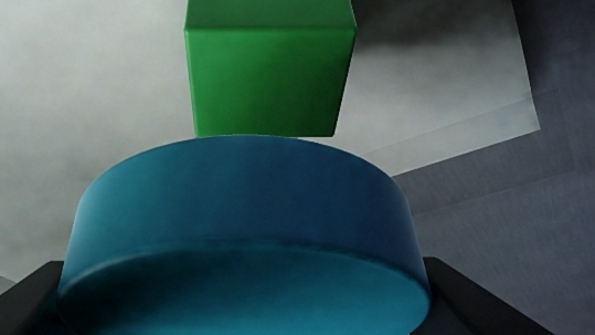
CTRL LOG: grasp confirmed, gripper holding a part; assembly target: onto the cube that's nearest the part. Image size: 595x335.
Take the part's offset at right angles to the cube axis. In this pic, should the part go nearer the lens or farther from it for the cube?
Nearer

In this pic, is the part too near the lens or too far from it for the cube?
Too far

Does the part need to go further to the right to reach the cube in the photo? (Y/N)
Y
